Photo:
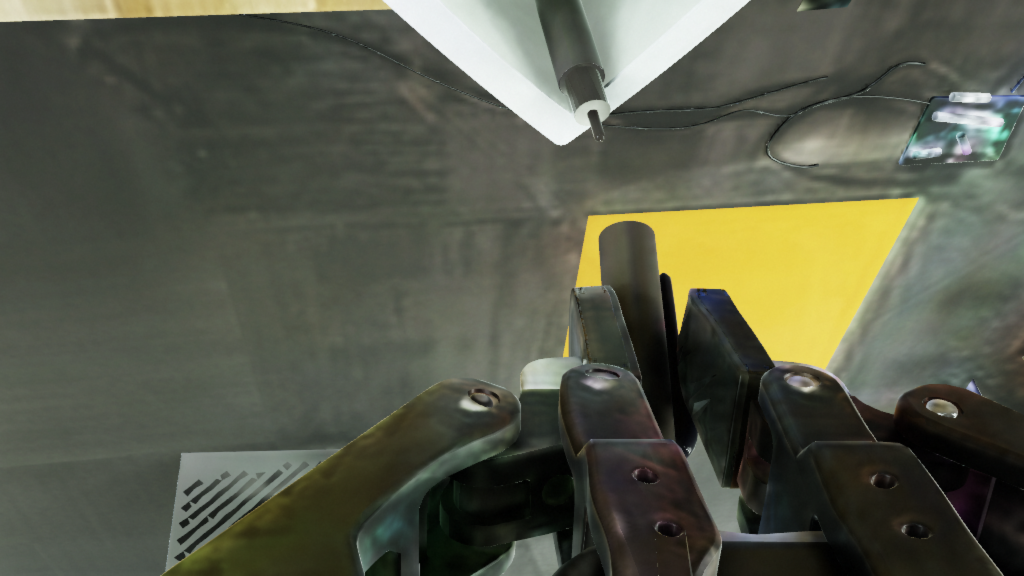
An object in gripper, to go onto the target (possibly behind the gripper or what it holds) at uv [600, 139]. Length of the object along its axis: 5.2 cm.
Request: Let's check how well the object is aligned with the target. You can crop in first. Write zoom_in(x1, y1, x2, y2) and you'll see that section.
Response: zoom_in(490, 60, 760, 330)
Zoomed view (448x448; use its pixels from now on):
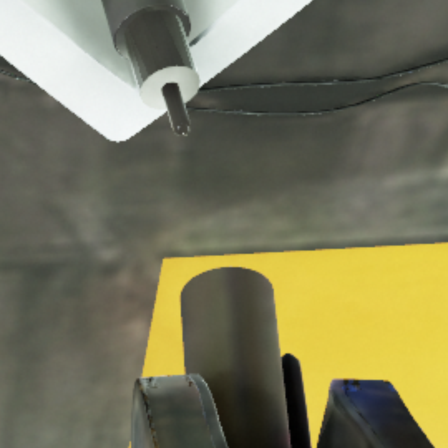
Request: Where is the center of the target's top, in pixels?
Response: (183, 132)
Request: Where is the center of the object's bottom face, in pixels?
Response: (226, 293)
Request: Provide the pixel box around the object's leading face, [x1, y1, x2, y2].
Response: [180, 265, 273, 319]
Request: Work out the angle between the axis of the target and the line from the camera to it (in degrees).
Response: 40.5 degrees
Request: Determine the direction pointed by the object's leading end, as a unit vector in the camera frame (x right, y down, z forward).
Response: [0.00, -0.84, 0.54]
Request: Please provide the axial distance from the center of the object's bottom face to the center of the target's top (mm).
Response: 29.4 mm
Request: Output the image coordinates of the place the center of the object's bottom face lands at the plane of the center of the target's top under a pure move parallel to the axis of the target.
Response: (181, 153)
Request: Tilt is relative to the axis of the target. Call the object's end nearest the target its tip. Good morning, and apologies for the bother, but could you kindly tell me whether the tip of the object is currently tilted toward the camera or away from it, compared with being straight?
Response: Toward
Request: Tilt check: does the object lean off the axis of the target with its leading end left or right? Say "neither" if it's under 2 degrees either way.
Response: right
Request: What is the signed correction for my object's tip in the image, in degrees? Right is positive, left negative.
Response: -10.3°
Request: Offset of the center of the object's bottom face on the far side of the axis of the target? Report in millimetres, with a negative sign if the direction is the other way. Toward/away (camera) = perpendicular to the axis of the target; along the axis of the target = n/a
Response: +3.8
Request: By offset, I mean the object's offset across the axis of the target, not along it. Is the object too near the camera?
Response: No
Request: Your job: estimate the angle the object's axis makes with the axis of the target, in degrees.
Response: 12.3 degrees
